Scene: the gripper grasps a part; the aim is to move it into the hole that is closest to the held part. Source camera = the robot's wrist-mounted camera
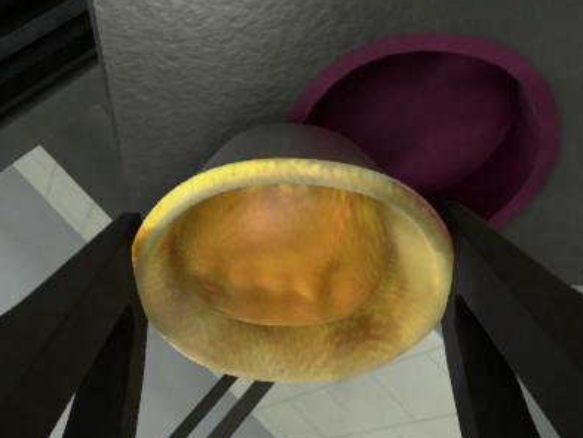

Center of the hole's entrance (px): (414, 159)
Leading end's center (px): (287, 189)
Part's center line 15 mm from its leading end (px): (290, 250)
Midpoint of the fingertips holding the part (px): (291, 236)
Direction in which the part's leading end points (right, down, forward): [-0.02, -0.65, 0.76]
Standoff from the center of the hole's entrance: 3.8 mm
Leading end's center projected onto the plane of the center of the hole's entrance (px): (287, 176)
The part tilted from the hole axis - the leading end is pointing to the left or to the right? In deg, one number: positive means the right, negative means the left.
-1
